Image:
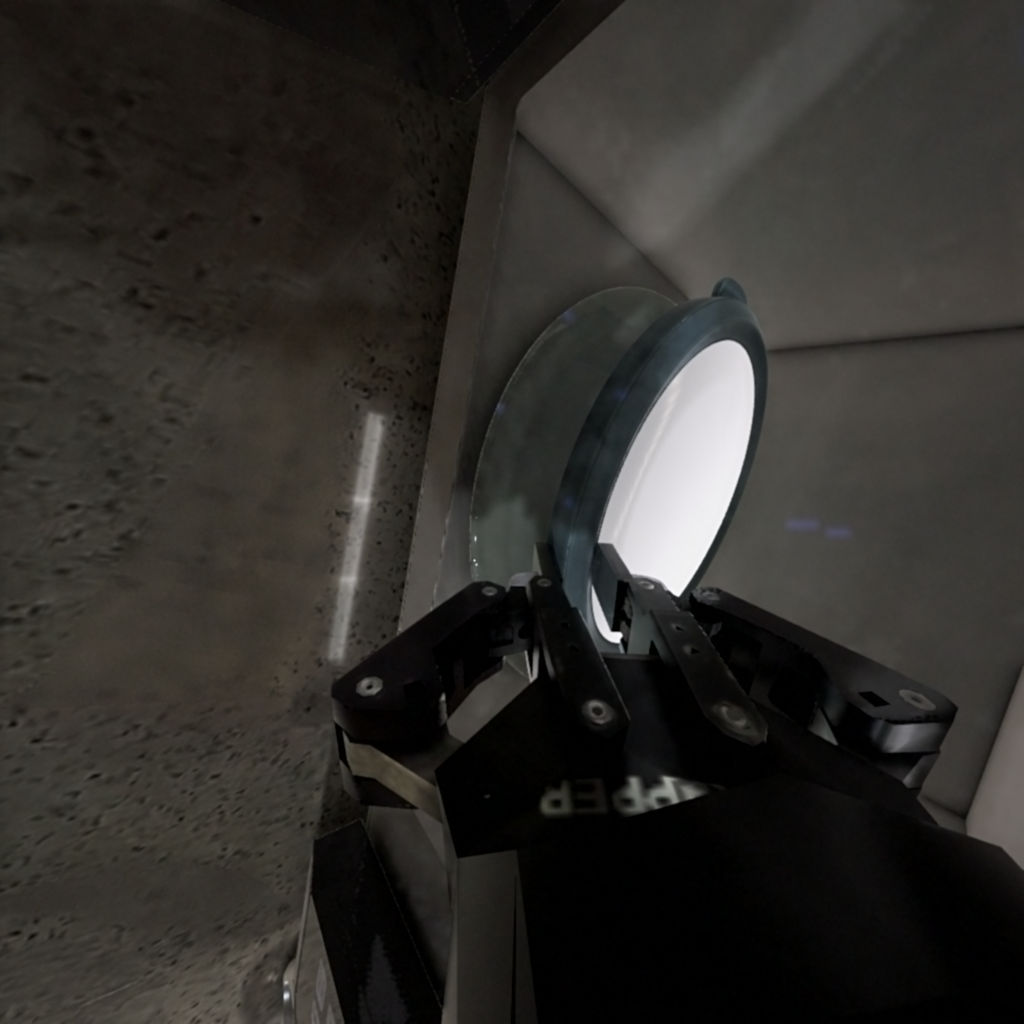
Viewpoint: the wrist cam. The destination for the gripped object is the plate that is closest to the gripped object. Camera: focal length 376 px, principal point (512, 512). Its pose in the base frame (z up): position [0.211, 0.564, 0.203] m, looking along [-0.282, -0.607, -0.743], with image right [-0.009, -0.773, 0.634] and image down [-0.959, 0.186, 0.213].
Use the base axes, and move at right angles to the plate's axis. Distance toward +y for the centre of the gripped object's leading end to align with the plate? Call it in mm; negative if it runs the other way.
-6
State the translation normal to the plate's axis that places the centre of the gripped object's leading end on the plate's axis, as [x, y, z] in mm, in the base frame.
[-13.4, -6.1, 0.0]
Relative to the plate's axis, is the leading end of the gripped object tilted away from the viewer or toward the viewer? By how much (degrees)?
6 degrees toward
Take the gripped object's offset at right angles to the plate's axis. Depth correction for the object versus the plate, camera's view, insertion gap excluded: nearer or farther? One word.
farther
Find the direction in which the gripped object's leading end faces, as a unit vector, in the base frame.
[0.15, 0.06, -0.99]
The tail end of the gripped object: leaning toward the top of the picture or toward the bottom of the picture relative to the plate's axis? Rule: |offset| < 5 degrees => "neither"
Down
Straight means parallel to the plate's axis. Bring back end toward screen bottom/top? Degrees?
Toward screen top, 7°
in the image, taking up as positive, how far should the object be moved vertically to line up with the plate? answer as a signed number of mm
-11 mm
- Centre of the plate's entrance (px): (632, 503)
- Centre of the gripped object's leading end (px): (666, 492)
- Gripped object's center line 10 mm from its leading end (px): (681, 497)
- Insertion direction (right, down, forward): [-0.63, -0.21, 0.74]
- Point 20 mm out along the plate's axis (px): (659, 508)
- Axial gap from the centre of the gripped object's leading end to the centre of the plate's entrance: 27 mm
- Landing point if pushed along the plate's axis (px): (628, 485)
